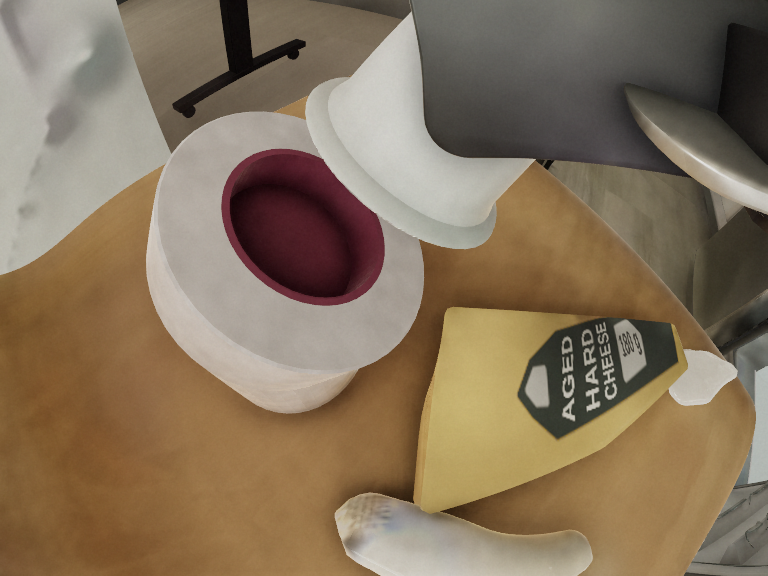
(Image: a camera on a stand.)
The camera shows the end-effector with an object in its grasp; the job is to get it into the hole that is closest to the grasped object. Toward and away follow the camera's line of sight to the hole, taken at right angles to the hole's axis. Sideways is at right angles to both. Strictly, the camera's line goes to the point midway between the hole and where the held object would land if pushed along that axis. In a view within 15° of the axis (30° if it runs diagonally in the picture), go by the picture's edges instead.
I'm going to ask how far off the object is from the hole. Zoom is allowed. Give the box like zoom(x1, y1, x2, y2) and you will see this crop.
zoom(180, 20, 630, 470)
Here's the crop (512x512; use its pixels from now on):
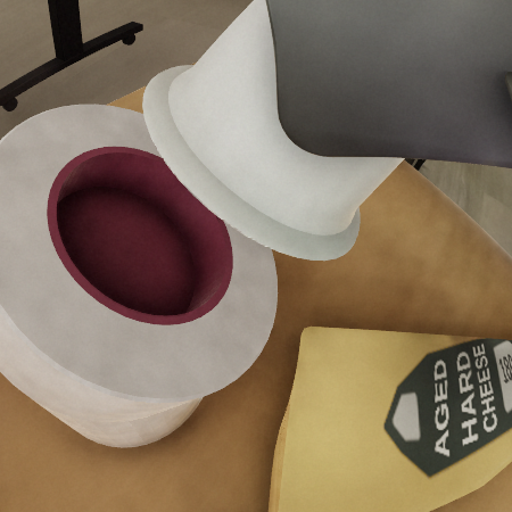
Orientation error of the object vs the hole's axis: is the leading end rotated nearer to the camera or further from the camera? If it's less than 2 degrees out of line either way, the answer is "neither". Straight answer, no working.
neither
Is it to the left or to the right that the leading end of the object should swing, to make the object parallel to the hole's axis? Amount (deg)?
5 degrees left
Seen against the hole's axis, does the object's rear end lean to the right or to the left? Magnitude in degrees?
5 degrees left
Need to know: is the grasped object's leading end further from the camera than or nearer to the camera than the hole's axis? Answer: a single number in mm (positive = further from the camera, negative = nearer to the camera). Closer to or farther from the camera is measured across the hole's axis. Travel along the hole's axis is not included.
-4.4
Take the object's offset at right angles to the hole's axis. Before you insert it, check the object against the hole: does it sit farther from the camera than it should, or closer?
Closer
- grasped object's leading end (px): (262, 152)
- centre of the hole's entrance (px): (149, 226)
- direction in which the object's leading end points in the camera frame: [-0.54, 0.44, 0.71]
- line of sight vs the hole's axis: 44 degrees
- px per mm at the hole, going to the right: 4.7
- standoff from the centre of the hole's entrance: 33.1 mm
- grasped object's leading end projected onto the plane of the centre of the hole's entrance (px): (155, 254)
